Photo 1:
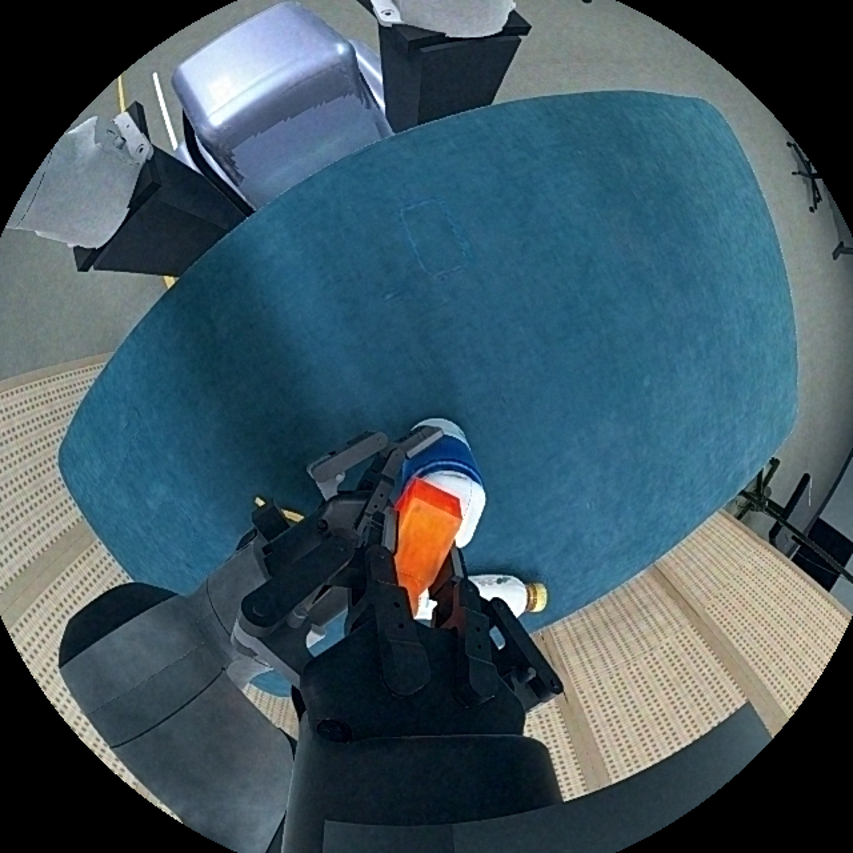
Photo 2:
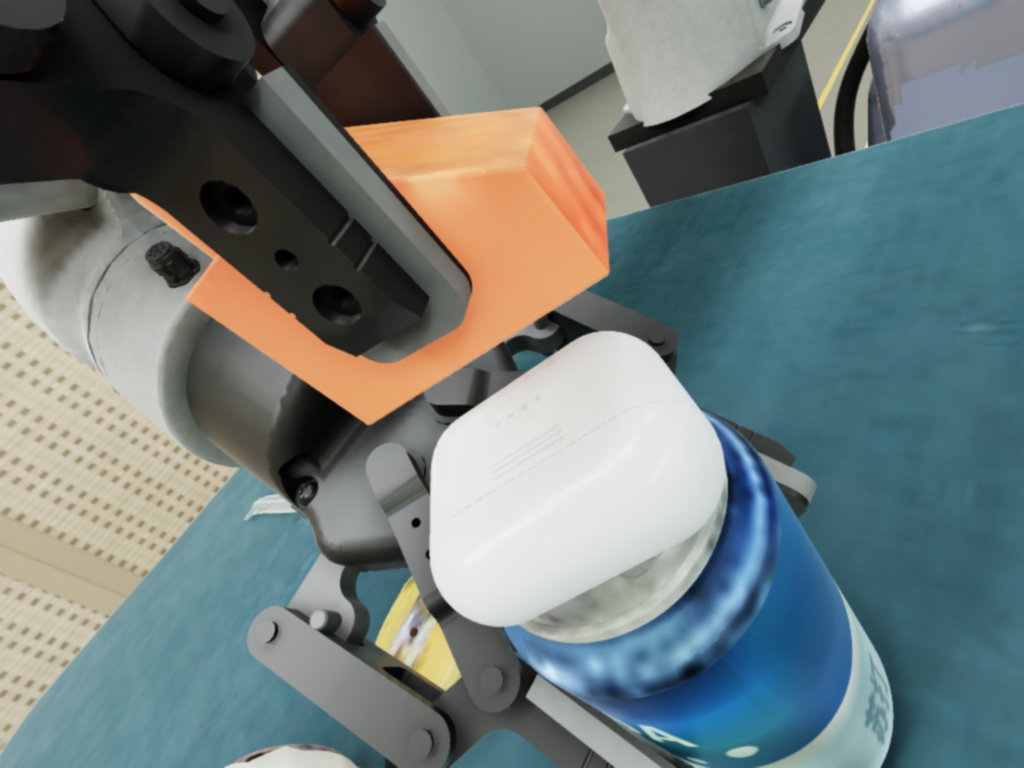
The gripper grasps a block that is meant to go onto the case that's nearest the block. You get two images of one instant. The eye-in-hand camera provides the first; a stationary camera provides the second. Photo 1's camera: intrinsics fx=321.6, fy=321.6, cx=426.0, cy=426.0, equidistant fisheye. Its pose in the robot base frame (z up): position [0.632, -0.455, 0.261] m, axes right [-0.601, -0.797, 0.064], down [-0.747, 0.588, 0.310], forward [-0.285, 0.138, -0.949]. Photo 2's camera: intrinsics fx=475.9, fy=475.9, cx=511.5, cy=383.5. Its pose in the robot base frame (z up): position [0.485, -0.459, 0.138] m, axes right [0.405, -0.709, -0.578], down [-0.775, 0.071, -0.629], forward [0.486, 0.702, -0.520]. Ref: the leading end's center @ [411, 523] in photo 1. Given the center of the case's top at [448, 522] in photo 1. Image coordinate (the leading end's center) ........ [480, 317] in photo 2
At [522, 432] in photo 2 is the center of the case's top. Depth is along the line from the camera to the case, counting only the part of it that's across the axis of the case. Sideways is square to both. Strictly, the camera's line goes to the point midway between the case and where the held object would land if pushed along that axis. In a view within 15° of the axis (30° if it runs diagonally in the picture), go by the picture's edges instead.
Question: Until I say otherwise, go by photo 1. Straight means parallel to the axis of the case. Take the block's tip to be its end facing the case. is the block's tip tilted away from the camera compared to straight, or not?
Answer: no

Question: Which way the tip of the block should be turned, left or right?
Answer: It should be turned to the left.

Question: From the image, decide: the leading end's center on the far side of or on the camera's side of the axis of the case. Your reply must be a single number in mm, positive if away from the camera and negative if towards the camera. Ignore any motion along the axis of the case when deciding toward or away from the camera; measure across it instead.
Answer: -10.6

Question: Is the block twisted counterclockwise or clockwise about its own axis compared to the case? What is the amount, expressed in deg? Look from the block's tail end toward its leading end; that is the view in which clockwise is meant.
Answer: clockwise, 17 degrees

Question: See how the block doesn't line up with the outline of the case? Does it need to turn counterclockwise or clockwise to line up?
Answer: counterclockwise
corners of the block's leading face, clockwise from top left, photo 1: [415, 476], [460, 498], [407, 560], [368, 543]
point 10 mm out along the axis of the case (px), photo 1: [450, 531]
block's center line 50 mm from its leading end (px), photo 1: [408, 587]
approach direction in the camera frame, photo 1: [-0.06, -0.31, 0.95]
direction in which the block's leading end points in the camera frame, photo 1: [-0.01, -0.39, 0.92]
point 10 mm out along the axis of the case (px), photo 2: [487, 396]
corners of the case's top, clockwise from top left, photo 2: [432, 431], [596, 320], [666, 434], [430, 571]
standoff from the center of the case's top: 10.7 mm
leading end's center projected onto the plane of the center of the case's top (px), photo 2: [511, 352]
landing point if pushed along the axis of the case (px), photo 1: [410, 513]

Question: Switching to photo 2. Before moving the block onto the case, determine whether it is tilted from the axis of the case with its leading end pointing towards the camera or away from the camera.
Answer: towards

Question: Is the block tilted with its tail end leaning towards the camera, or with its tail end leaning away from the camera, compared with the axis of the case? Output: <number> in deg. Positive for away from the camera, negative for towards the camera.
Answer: +3
